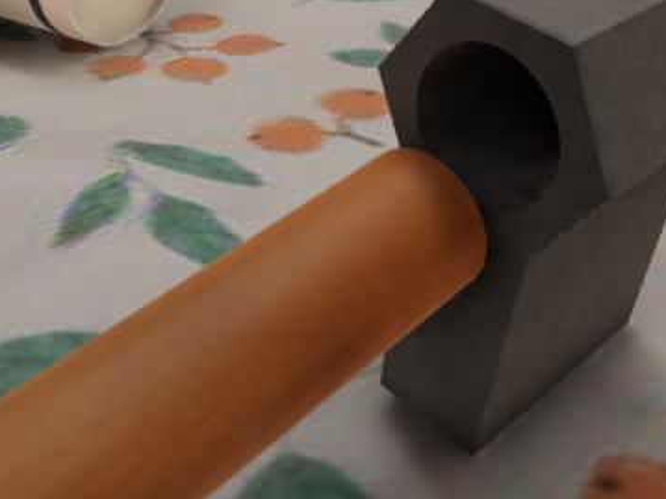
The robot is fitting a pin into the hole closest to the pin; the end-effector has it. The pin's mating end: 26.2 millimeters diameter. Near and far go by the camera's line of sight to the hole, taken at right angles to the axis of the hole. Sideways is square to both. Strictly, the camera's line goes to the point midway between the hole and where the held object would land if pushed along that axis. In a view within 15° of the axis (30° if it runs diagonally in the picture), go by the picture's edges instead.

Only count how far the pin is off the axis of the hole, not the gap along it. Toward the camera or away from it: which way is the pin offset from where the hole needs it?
Away
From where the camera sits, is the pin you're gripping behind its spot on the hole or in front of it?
Behind
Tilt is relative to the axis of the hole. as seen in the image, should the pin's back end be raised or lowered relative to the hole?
it should be raised.
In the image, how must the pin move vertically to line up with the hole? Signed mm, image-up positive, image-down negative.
+7.6 mm
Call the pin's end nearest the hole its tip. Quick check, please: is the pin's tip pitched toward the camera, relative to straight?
Yes
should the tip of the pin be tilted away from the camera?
yes
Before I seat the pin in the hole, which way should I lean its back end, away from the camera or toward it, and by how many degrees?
Toward the camera, by 2.9 degrees.
